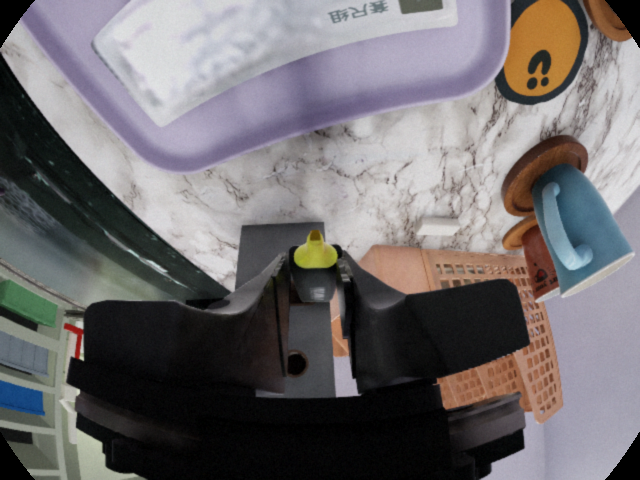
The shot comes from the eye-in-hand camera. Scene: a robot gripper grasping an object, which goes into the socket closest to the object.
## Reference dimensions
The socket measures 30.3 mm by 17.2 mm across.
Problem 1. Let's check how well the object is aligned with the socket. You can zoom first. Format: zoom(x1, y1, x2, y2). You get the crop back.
zoom(250, 200, 400, 350)
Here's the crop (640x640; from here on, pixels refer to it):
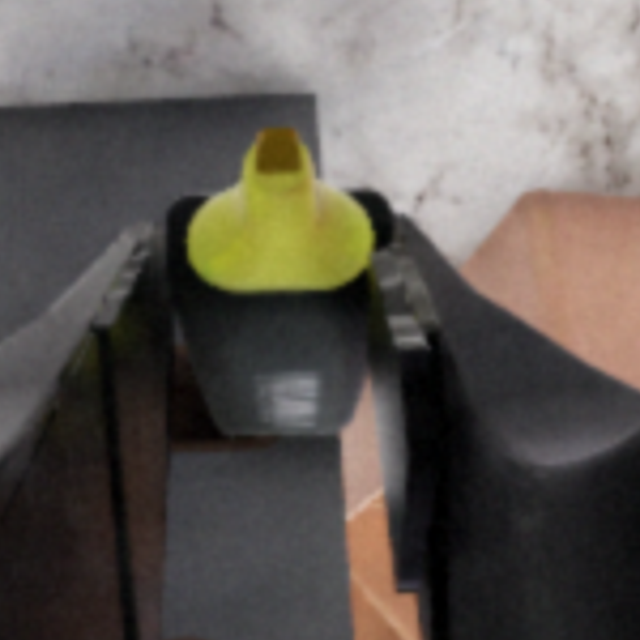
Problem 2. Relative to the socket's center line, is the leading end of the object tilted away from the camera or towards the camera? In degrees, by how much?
3.2° away
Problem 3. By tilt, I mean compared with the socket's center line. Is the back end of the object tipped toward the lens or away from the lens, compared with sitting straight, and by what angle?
Toward the lens, 3.2°
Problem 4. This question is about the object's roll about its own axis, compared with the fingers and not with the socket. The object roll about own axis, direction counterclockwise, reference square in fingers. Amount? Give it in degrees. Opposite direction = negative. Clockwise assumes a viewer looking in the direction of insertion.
0.0
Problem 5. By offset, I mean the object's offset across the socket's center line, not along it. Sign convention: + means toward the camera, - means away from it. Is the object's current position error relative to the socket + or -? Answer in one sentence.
The error is +.
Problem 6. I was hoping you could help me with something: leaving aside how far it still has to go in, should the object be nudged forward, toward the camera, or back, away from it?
back
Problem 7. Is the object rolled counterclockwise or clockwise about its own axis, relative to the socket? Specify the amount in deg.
0.5° clockwise
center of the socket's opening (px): (181, 397)
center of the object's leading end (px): (283, 404)
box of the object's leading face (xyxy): [216, 371, 351, 437]
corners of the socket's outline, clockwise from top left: (101, 356), (262, 351), (266, 439), (99, 444)
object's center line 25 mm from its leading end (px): (282, 363)
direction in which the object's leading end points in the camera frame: [-0.01, 0.46, 0.89]
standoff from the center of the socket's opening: 0 mm
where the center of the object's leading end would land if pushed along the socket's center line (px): (283, 404)
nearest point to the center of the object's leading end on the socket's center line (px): (181, 397)
